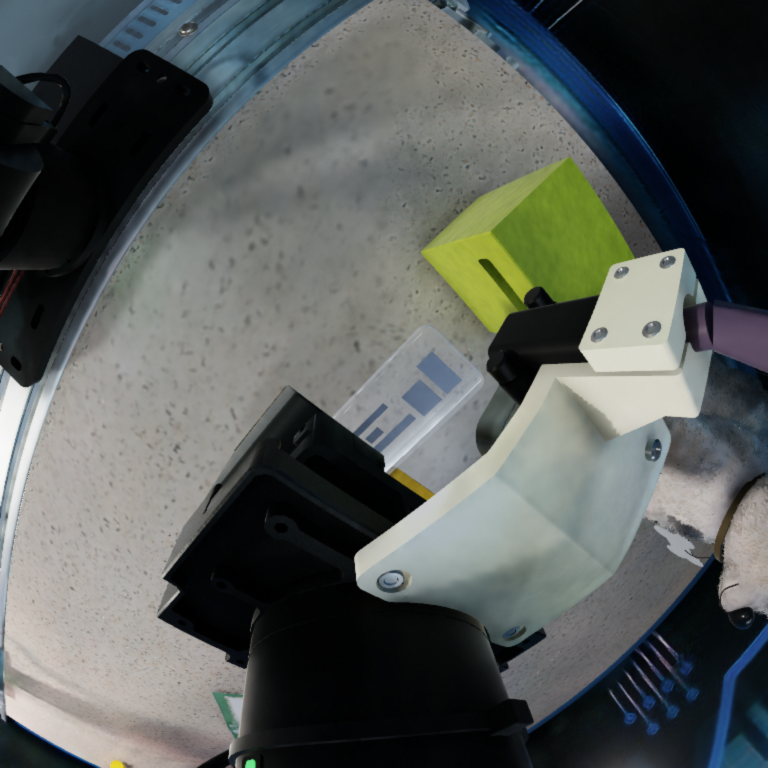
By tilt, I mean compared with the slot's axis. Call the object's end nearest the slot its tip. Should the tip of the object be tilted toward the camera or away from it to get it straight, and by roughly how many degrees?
Away from the camera, 10°

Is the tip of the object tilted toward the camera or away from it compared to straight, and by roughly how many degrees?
Toward the camera, 10°

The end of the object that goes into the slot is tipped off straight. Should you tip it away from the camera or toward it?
away

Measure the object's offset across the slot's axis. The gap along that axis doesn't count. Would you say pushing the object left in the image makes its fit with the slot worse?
Yes

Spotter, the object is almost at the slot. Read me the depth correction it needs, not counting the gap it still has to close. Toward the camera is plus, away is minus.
+6 mm
